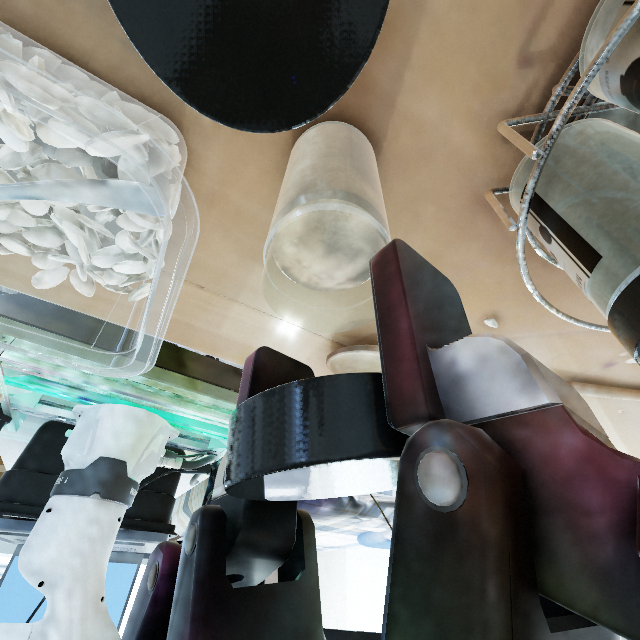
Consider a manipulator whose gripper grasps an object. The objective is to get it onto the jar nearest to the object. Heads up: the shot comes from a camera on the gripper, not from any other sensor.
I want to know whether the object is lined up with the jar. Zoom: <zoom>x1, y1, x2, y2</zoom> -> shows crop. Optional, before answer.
<zoom>190, 180, 580, 570</zoom>
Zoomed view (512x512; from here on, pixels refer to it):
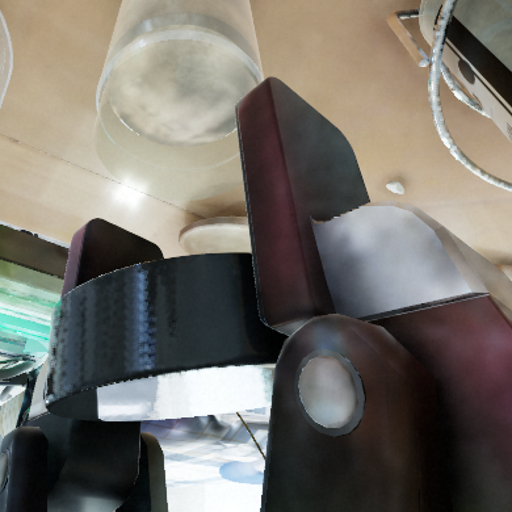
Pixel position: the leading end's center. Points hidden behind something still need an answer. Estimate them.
(193, 313)
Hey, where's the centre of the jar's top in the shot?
(179, 147)
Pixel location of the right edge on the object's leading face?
(327, 300)
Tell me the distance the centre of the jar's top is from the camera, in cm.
9.2 cm
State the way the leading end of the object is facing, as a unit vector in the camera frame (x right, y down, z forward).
[-0.09, -0.81, 0.58]
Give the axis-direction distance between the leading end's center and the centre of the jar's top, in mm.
39 mm
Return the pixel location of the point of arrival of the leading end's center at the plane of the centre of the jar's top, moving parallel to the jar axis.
(193, 148)
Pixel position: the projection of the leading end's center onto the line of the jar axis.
(173, 311)
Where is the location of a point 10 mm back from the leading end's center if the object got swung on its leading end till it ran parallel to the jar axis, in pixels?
(193, 378)
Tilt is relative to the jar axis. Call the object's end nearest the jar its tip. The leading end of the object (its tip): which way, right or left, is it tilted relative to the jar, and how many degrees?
Left, 7.4°
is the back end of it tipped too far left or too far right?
right
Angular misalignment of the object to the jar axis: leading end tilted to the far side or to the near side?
Near side
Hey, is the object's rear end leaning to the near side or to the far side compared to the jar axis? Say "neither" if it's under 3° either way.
Far side
